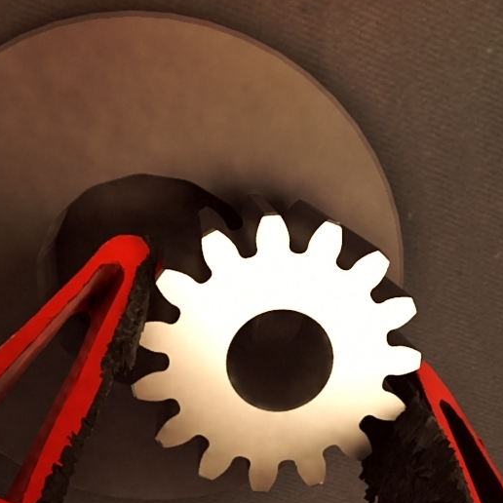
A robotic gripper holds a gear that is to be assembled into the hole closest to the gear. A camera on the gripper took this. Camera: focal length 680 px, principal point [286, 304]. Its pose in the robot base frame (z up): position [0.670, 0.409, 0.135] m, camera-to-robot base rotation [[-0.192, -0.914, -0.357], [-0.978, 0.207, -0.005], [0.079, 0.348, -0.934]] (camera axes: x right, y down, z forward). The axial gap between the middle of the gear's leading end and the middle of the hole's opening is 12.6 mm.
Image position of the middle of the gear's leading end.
[261, 313]
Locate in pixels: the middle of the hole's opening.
[153, 287]
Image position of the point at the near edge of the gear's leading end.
[274, 193]
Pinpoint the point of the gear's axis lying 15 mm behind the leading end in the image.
[271, 339]
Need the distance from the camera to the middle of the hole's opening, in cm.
13.4 cm
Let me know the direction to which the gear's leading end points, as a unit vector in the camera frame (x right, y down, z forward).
[-0.14, -0.26, 0.96]
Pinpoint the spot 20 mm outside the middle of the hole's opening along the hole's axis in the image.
[140, 327]
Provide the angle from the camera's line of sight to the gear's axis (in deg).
17.0
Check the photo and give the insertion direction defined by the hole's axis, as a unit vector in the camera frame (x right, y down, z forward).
[-0.08, -0.35, 0.93]
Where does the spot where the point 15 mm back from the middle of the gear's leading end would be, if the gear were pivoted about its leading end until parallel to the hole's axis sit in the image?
[265, 347]
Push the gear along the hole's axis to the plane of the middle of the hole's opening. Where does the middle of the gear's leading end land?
[258, 290]
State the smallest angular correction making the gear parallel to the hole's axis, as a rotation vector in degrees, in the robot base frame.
[-5, -4, 0]
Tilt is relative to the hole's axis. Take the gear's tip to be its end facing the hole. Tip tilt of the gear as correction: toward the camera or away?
As correction, the tip should be tilted 5.8° toward the camera.
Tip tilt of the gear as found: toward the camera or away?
As found, the tip is tilted 5.8° away from the camera.
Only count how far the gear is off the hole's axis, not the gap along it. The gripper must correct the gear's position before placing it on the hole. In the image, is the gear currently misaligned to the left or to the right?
To the right
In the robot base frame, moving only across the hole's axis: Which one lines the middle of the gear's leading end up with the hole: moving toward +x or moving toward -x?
+x
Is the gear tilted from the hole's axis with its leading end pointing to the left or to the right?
left
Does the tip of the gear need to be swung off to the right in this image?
Yes.
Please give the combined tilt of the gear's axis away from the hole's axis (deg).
6.6
